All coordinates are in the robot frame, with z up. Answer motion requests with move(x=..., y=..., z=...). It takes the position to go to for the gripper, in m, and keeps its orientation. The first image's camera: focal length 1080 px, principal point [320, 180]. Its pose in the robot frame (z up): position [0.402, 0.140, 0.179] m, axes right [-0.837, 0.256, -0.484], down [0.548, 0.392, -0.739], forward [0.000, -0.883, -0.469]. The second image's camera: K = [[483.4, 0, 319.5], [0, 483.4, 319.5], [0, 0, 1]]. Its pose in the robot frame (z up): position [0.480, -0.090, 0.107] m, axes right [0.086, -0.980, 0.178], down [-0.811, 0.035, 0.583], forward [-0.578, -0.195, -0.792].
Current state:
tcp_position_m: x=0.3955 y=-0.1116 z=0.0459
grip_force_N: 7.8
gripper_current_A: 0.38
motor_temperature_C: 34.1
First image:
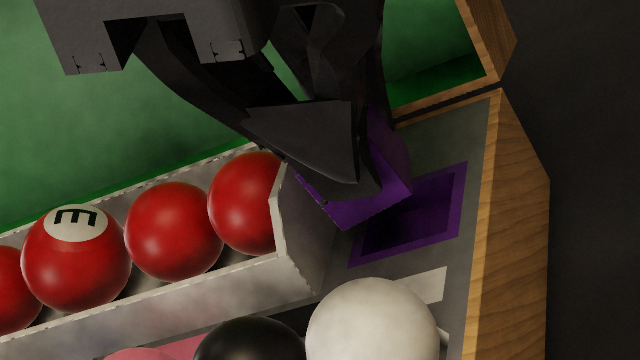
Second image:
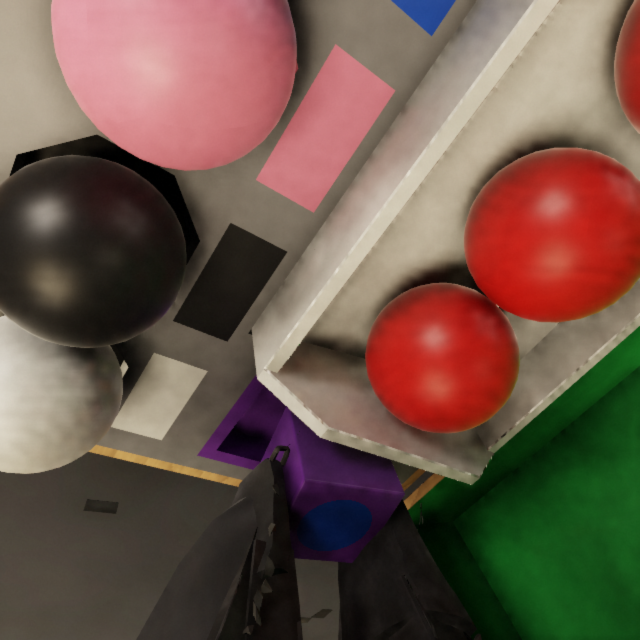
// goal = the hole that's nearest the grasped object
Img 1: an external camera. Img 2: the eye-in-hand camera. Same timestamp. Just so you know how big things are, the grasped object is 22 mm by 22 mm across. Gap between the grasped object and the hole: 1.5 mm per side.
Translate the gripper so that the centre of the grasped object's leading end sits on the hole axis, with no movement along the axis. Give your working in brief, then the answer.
Now at x=0.3955 y=-0.1116 z=0.0459
Move by x=-0.0036 y=0.0059 z=0.0000
x: 0.3955 - 0.0036 = 0.3919
y: -0.1116 + 0.0059 = -0.1057
z: 0.0459 + 0.0000 = 0.0459
=> move(x=0.3919, y=-0.1057, z=0.0459)
